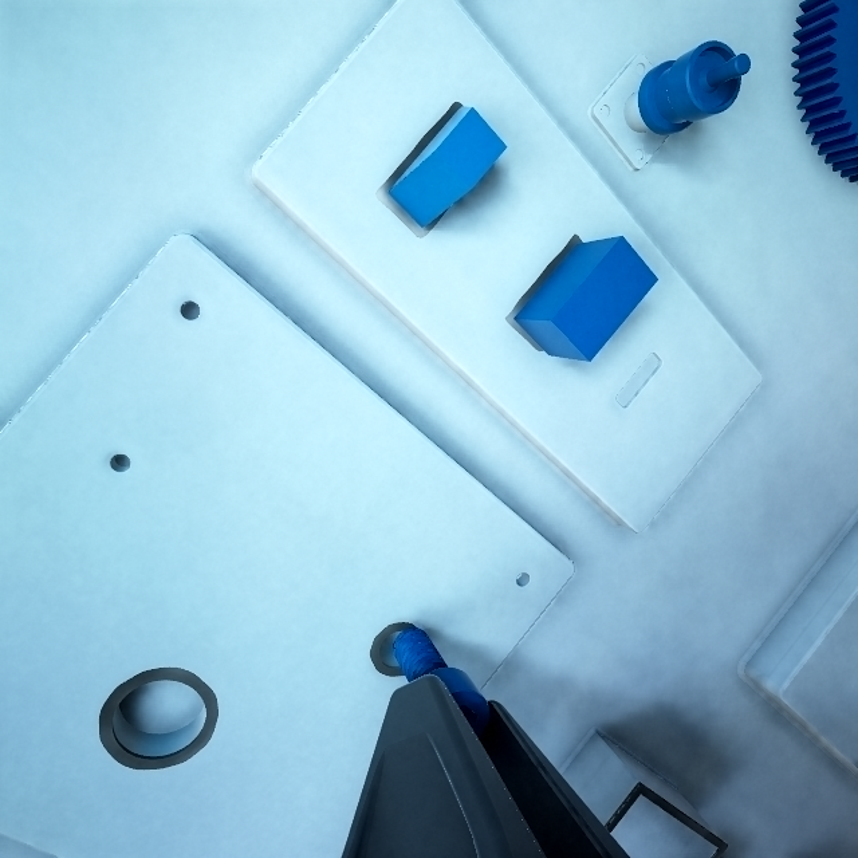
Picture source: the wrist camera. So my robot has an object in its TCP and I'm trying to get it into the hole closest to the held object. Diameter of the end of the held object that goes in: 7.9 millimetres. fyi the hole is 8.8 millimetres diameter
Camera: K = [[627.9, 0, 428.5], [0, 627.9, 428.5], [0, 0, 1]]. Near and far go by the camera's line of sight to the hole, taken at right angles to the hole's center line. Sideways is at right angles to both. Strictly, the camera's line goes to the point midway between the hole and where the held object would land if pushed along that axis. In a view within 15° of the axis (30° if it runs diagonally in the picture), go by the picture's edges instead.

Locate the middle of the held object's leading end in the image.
[410, 643]
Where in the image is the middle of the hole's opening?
[398, 649]
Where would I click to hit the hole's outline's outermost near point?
[390, 634]
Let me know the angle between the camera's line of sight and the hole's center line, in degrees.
33
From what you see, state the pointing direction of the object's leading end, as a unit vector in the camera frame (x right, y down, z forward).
[-0.32, -0.17, 0.93]
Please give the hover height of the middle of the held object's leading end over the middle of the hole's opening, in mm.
4.8
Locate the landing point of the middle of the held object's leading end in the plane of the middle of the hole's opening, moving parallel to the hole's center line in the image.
[404, 632]
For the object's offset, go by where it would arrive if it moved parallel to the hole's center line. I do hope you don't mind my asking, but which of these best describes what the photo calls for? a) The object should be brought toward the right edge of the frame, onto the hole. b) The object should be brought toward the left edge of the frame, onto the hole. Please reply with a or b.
b
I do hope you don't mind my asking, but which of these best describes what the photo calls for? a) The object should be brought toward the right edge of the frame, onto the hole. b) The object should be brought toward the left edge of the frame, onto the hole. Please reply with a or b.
b
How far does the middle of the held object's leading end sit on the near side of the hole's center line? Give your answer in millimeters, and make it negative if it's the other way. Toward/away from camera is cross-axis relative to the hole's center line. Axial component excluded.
3.0
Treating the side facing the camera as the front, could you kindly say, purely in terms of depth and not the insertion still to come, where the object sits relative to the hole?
In front of it
